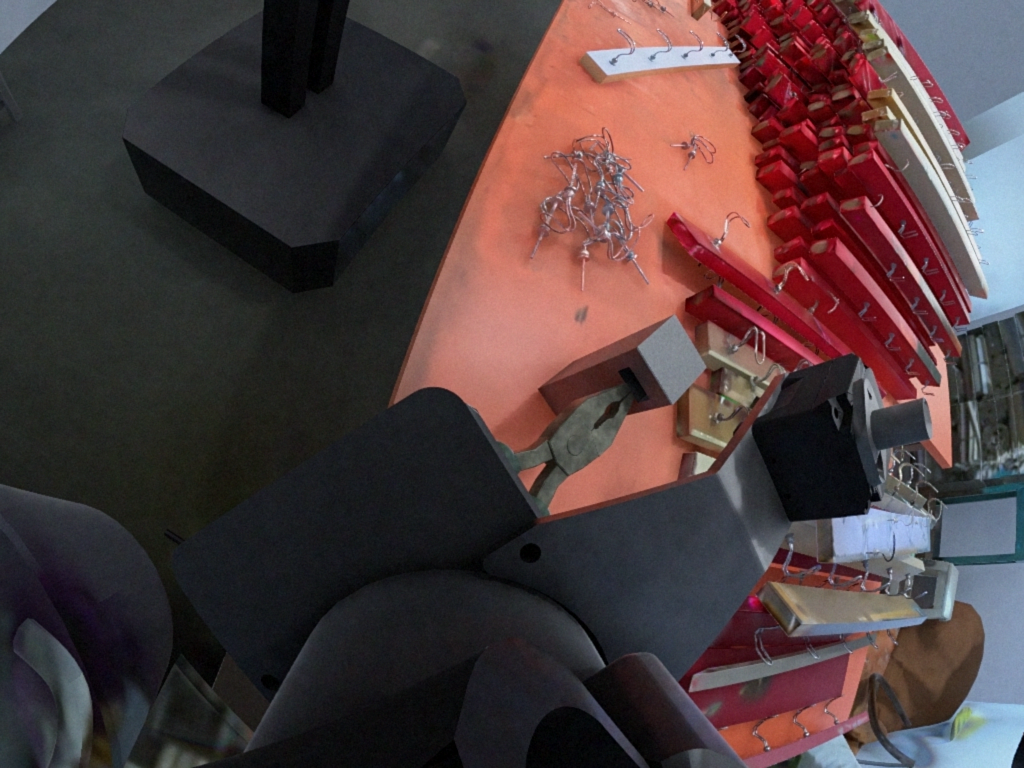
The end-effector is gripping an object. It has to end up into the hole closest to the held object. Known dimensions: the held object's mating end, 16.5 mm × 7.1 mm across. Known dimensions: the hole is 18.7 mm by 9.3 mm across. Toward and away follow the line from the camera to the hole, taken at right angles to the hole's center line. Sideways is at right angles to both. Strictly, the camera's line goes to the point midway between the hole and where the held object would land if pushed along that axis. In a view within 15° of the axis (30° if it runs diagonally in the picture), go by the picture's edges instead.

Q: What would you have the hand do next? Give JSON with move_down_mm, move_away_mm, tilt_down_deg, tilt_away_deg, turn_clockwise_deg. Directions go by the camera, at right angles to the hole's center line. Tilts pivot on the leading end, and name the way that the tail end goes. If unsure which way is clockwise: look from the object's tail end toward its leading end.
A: {"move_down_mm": -0.1, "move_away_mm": -5.3, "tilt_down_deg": 0, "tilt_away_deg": 0, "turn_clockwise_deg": -8}
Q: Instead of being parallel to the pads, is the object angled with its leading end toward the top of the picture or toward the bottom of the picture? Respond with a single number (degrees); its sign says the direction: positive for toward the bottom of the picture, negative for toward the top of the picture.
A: -3
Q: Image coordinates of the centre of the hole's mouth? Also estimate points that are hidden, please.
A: (633, 385)
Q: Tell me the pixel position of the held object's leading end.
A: (628, 390)
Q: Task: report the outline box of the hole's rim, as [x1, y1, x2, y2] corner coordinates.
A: [617, 366, 650, 403]
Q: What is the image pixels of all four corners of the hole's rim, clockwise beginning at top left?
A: (617, 370), (629, 366), (650, 399), (637, 403)
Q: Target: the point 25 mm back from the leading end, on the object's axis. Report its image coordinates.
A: (595, 420)
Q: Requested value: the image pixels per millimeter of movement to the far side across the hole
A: 1.3
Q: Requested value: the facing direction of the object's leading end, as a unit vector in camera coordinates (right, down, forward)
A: [0.72, -0.52, 0.45]
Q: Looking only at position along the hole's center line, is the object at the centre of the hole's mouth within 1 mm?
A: Yes
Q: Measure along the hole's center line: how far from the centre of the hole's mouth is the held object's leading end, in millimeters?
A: 1 mm
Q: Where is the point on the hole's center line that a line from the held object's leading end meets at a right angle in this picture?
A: (633, 385)
